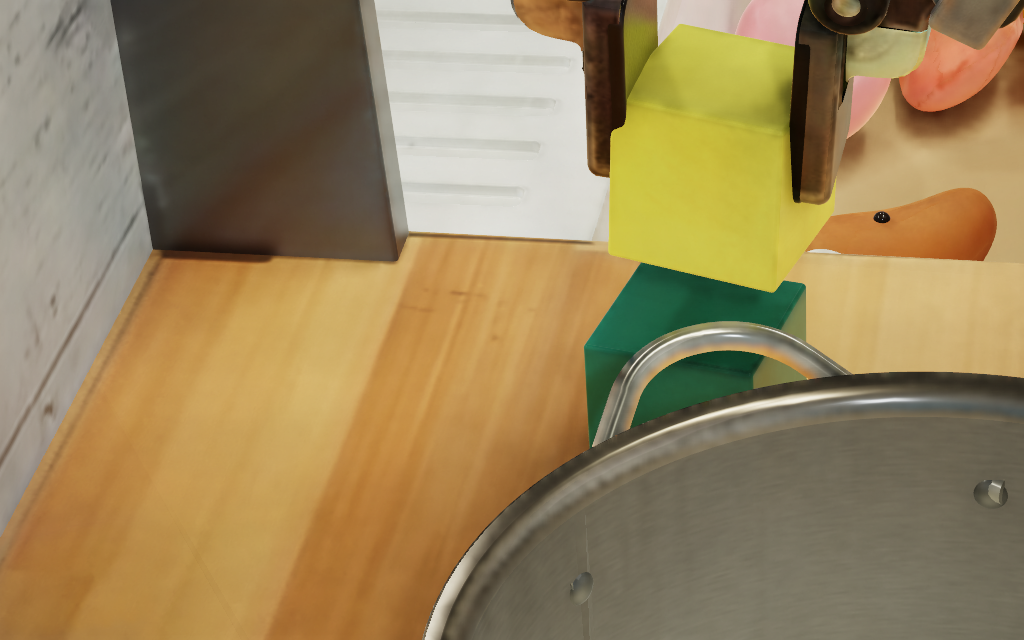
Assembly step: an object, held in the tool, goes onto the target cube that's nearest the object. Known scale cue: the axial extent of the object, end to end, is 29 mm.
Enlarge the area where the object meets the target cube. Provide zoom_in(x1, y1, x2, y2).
zoom_in(400, 0, 870, 470)
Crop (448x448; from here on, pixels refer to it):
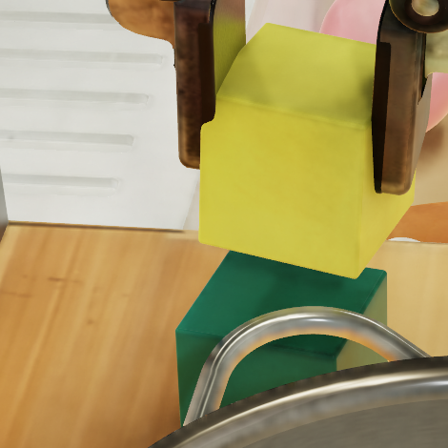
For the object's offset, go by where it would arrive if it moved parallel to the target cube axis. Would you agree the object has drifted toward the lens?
No
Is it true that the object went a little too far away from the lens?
Yes
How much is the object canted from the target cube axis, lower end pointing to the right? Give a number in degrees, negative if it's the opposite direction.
-3
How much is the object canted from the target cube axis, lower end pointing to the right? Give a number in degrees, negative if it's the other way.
-3
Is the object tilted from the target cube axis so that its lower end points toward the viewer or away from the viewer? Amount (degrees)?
1° toward
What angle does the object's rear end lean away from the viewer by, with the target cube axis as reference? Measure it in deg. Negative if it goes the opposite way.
1
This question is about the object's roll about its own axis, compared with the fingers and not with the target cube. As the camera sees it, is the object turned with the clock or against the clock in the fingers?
with
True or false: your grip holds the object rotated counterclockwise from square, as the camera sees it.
False
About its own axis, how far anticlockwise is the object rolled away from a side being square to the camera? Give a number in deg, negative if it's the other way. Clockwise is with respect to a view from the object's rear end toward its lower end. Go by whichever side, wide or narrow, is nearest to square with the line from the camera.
-20
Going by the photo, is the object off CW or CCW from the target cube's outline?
It's off 2° CW.
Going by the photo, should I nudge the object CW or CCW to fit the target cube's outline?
Nudge it 2° CCW.
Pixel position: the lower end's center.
[307, 223]
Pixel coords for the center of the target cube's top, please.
[282, 298]
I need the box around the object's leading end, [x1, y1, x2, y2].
[197, 168, 414, 281]
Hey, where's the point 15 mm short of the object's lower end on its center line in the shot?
[310, 146]
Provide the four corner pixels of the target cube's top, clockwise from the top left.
[231, 243], [389, 268], [335, 358], [172, 329]
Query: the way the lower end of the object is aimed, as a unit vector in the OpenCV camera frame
[0.00, 0.85, 0.53]
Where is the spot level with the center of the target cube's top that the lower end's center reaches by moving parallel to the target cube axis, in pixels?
[308, 291]
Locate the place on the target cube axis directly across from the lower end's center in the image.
[280, 229]
